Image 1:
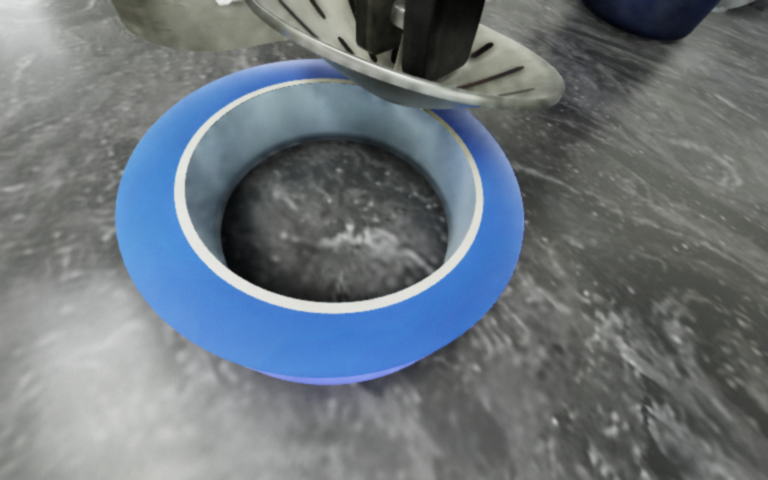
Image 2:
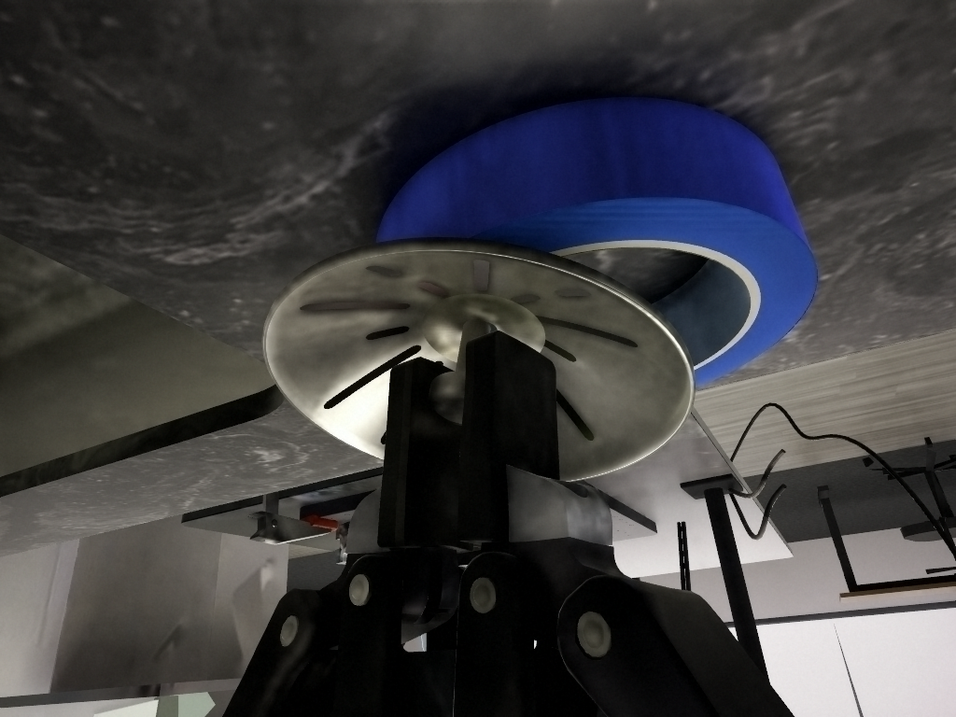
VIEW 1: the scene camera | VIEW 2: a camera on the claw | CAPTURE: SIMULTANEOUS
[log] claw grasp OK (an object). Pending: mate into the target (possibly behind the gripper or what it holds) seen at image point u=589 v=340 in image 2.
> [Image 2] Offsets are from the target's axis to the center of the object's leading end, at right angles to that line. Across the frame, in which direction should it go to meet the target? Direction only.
right

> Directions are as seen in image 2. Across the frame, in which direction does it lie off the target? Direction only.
left

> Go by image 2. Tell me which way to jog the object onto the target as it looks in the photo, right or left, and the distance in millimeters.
Right, 23.7 millimeters

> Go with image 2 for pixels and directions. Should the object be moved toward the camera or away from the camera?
away from the camera

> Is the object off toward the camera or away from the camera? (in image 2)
toward the camera

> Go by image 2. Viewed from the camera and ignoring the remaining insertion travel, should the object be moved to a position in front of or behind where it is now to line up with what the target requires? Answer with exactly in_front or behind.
behind

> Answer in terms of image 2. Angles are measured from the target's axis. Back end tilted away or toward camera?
toward

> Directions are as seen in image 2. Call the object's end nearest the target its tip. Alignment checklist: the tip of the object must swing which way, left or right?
left

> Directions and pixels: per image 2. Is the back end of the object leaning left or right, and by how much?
Left, 10°
